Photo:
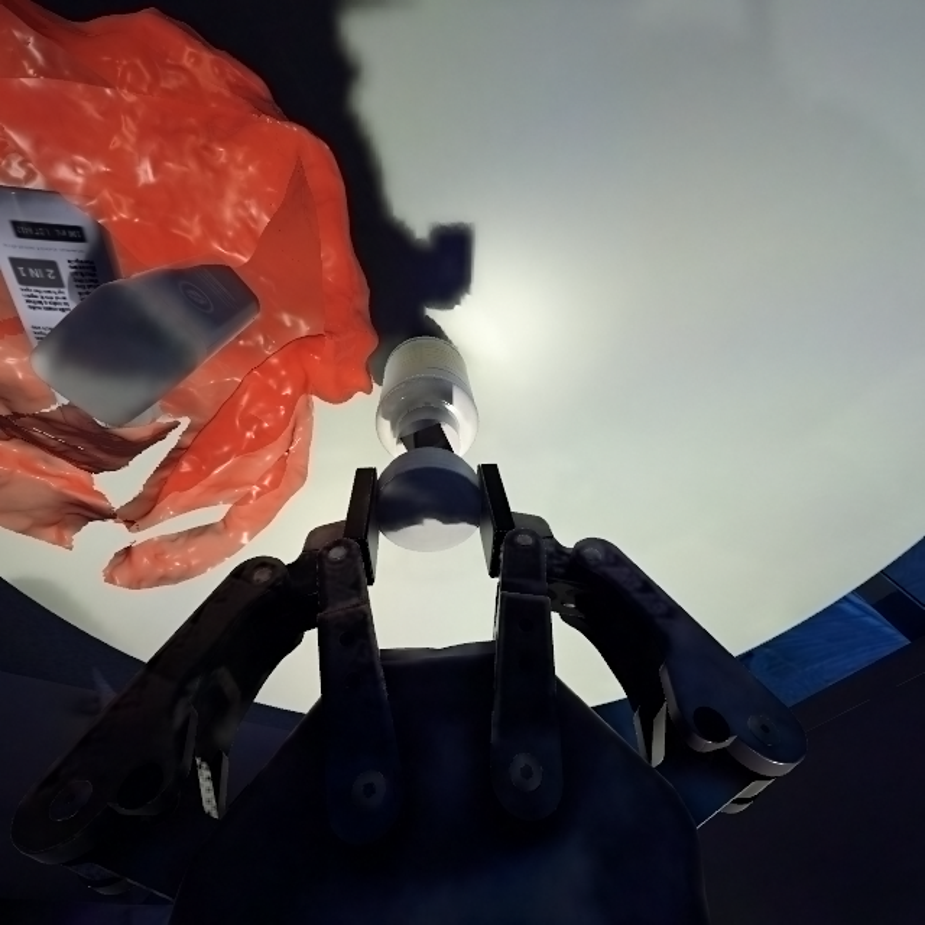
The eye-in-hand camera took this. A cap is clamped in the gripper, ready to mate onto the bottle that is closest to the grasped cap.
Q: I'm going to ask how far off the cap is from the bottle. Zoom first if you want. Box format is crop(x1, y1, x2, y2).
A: crop(300, 280, 550, 530)
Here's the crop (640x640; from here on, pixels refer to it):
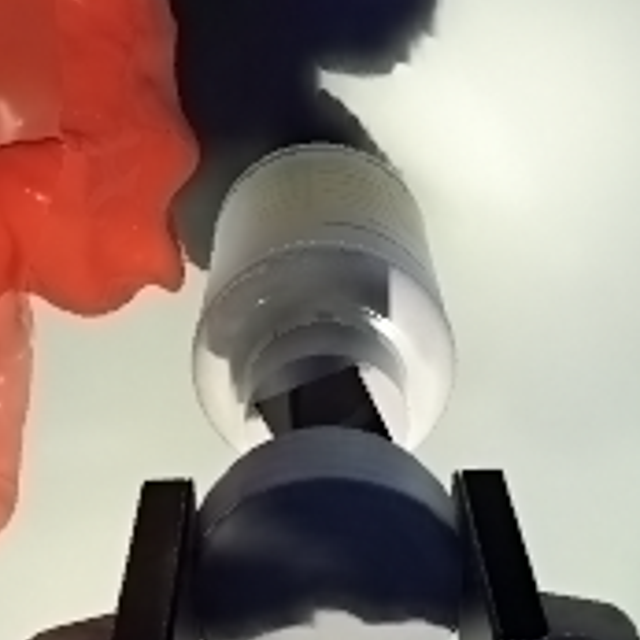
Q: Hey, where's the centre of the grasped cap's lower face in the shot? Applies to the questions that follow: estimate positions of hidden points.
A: [327, 528]
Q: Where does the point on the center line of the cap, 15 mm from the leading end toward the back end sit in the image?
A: [329, 592]
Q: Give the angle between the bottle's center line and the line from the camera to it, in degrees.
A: 32°
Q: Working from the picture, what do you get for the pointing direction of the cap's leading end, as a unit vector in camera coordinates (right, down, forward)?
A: [-0.09, -0.55, 0.83]
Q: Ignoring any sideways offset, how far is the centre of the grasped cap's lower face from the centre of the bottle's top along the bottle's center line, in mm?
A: 45.0 mm
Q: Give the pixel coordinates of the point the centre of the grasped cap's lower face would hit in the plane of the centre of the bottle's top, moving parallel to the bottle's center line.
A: [323, 382]
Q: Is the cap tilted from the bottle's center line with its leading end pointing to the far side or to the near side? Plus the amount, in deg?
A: Far side, 1°
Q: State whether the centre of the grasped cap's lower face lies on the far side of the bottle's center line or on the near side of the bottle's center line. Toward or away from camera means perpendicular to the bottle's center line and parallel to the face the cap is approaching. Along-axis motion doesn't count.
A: Near side
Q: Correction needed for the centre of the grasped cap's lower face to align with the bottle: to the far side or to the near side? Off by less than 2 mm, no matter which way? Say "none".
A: Far side
